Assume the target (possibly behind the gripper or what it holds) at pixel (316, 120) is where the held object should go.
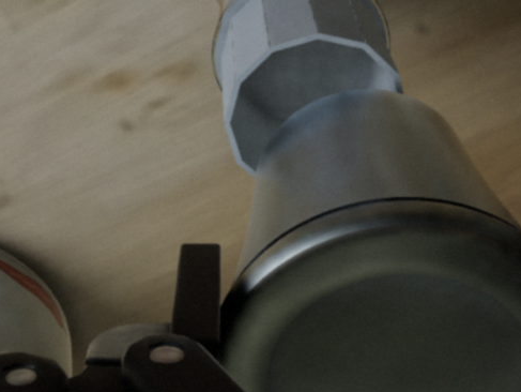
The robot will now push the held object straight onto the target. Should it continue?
No. Swing the held object's back end 3 degrees to the right, pivoting on its leading end. Move the held object 6 mm to the left and 13 mm nearer to the camera. Then push it straight on.

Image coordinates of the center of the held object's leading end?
(360, 183)

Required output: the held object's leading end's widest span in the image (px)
213 px

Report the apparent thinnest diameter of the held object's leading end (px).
177 px

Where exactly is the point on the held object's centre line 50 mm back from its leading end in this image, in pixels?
(388, 327)

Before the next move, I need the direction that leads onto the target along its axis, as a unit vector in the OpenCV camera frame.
[0.00, -0.52, 0.85]

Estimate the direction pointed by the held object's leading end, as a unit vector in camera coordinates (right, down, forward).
[0.04, -0.55, 0.84]

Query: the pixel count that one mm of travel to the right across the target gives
4.4

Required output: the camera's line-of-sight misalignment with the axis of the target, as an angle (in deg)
27 degrees

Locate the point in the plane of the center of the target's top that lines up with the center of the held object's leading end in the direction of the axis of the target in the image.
(354, 162)

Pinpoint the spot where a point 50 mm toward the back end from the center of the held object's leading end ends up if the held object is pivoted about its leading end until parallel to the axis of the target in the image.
(399, 321)

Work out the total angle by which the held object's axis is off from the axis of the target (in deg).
3 degrees
